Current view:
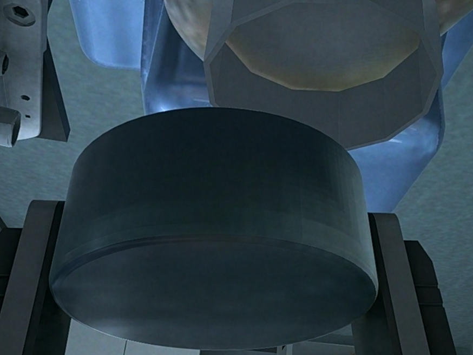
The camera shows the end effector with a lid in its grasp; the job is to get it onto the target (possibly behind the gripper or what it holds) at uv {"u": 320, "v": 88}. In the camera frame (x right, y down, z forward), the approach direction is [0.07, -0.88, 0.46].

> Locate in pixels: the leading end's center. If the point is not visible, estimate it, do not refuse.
(219, 199)
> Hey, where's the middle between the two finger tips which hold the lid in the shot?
(217, 235)
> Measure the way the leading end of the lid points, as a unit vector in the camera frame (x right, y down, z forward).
[-0.02, -0.87, 0.50]
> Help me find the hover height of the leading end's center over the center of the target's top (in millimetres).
29.9
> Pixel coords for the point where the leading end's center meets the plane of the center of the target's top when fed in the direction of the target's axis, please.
(233, 89)
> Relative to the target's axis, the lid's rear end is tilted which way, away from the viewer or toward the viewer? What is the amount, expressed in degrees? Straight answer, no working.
3° toward
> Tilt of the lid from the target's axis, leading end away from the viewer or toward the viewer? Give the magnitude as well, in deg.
3° away
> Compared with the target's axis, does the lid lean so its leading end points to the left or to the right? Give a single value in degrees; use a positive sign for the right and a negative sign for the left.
-5
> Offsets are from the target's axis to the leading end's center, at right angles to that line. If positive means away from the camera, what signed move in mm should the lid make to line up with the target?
-2.6 mm
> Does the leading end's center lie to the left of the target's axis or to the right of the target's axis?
left
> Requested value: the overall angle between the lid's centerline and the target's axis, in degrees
6
